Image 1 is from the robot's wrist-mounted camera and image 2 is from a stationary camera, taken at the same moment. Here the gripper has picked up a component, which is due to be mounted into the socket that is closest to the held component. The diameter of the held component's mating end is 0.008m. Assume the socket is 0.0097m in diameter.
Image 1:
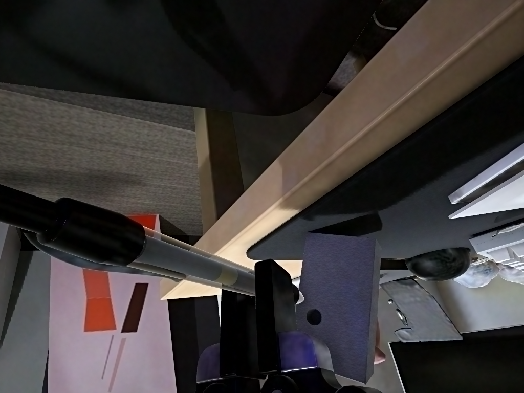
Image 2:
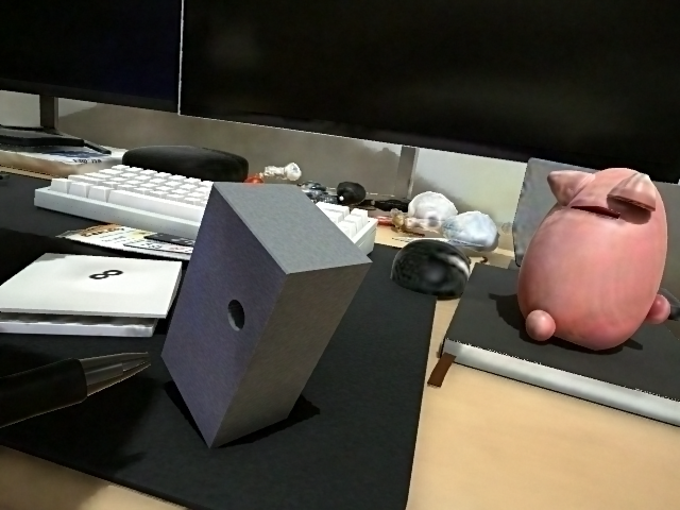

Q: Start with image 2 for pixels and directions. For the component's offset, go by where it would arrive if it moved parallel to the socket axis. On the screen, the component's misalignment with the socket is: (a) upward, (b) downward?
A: (b) downward
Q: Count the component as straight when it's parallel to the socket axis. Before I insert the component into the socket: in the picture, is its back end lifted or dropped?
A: Dropped
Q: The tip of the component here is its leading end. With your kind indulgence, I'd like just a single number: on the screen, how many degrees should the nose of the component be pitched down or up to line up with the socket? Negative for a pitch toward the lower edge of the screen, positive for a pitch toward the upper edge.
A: -3°
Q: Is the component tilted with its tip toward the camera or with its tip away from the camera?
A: It's tilted 3° with its tip toward the camera.
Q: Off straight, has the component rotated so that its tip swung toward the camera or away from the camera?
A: Toward the camera
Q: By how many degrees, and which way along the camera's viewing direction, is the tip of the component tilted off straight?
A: 3° toward the camera
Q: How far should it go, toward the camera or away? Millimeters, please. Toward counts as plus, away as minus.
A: +7 mm
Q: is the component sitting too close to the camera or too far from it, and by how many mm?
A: too far from the camera, 7 mm
